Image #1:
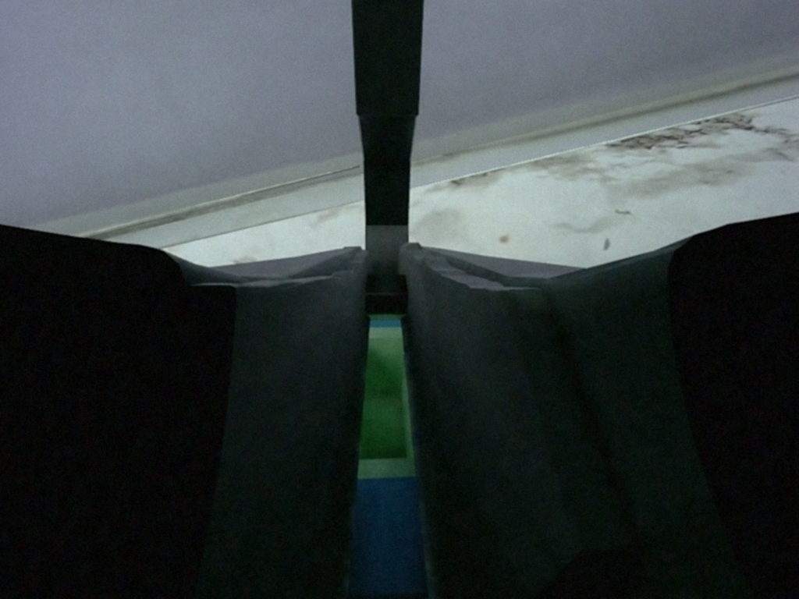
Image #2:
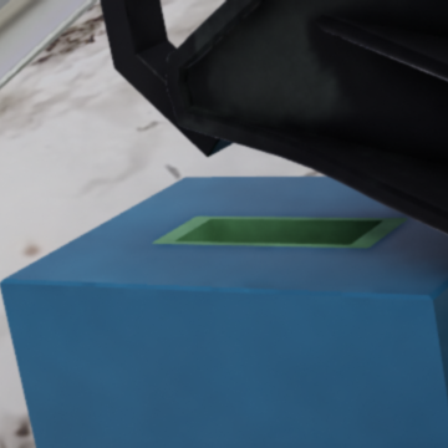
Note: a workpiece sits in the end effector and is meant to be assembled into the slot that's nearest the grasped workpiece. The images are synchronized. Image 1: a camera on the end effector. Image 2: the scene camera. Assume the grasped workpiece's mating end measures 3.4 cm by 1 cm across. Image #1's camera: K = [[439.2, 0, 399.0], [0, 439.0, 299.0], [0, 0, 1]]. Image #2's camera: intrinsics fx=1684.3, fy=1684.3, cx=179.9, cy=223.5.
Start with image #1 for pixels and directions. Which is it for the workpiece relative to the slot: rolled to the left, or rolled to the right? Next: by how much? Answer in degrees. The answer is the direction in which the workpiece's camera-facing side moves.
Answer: 2° left
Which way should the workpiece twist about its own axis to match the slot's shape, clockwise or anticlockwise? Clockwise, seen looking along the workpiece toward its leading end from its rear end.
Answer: anticlockwise
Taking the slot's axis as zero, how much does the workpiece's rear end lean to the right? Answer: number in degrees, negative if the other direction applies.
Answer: -1
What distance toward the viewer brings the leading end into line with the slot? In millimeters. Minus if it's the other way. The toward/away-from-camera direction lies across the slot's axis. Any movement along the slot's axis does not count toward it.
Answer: 9
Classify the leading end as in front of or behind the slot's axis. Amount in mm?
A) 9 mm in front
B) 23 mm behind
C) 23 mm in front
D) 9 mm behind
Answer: D
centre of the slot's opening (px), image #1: [384, 390]
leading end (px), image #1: [387, 319]
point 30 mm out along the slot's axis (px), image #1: [387, 295]
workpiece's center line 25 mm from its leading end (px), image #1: [387, 228]
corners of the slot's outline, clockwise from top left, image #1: [359, 338], [404, 337], [417, 457], [358, 459]
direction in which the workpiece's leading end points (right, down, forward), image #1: [-0.02, 0.77, 0.64]
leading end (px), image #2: [222, 148]
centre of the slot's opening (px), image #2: [276, 231]
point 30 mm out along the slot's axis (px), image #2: [248, 67]
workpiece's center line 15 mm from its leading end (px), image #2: [206, 67]
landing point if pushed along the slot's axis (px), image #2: [237, 229]
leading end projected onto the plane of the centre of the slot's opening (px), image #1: [385, 363]
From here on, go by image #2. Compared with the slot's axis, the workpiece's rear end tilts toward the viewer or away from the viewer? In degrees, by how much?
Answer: 1° toward
